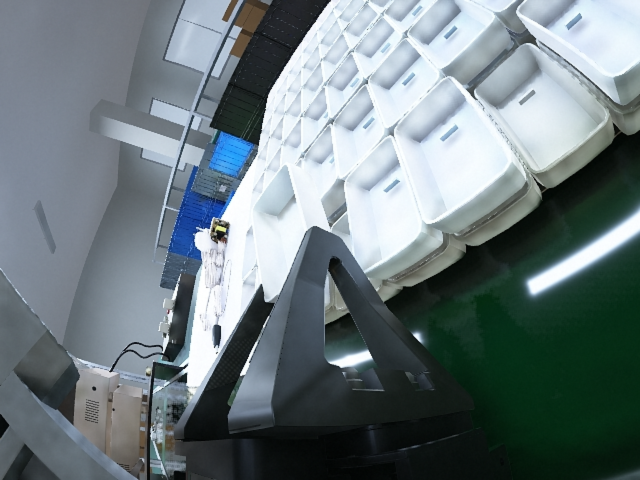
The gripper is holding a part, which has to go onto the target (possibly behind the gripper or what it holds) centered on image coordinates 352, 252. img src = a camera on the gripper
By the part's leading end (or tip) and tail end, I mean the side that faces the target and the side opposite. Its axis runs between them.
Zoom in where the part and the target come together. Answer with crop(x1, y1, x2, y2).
crop(180, 80, 450, 350)
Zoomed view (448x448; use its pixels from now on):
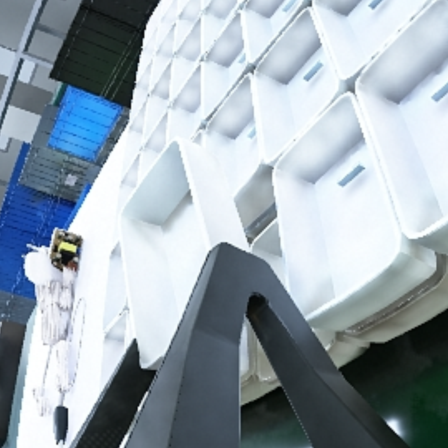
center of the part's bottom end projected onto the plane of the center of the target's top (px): (294, 287)

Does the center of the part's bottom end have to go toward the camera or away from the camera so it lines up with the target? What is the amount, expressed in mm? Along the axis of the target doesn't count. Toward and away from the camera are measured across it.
away, 4.6 mm
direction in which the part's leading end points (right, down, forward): [0.77, 0.20, 0.60]
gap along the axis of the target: 31.6 mm
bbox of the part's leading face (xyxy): [165, 157, 273, 371]
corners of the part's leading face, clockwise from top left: (222, 157), (273, 308), (196, 371), (165, 226)
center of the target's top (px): (286, 285)
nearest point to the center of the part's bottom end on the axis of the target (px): (203, 259)

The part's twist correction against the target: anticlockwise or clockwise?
The twist correction is clockwise.
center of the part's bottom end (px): (209, 260)

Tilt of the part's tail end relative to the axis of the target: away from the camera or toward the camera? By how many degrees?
toward, 9°

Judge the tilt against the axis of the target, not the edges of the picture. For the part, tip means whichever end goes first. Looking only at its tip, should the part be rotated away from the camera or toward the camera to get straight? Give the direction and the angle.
Toward the camera, 9°

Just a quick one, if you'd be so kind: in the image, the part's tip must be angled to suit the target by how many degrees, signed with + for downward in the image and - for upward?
+3°
